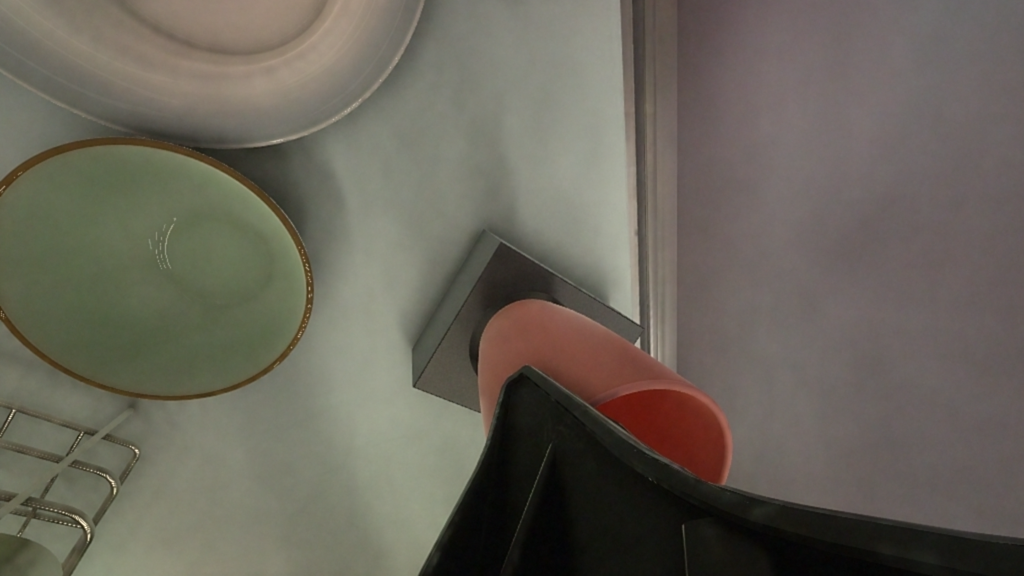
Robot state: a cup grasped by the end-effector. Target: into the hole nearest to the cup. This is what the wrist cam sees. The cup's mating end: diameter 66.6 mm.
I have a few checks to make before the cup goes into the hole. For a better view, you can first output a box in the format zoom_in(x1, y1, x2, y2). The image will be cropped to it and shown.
zoom_in(420, 170, 660, 410)
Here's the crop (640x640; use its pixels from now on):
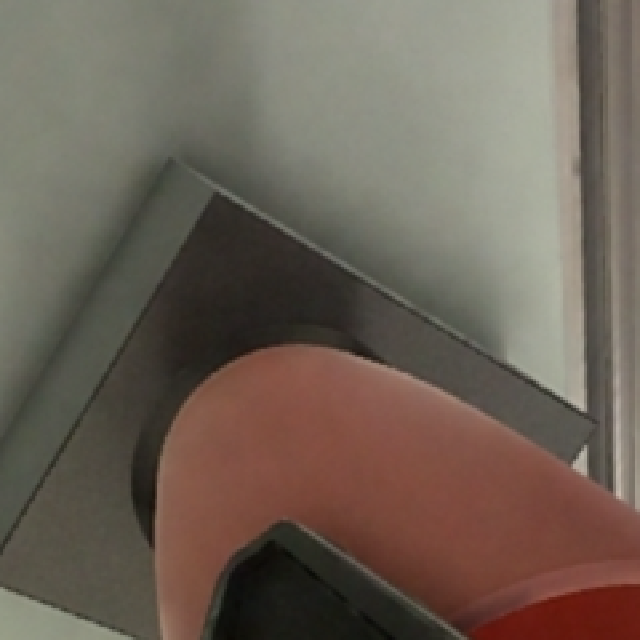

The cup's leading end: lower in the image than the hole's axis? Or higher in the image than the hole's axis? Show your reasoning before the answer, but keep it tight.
Leading end at [281, 460], hole at [279, 466]
Gap along the axis ≈ 20.8 mm
Pushed straight in, it lands at [255, 422]
Its miss has a component of 47.7 px up in the image
Scale that way ≈ 3.86 px/mm
Offset = 47.7 / 3.86 = 12.4 mm
Final answer: Higher

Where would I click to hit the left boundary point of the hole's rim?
[130, 485]

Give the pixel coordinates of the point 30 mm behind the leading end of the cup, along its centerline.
[329, 530]

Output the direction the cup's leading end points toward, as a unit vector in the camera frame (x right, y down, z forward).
[-0.26, -0.30, 0.92]

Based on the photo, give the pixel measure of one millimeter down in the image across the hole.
3.8

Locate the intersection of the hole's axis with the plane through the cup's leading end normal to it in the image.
[307, 508]
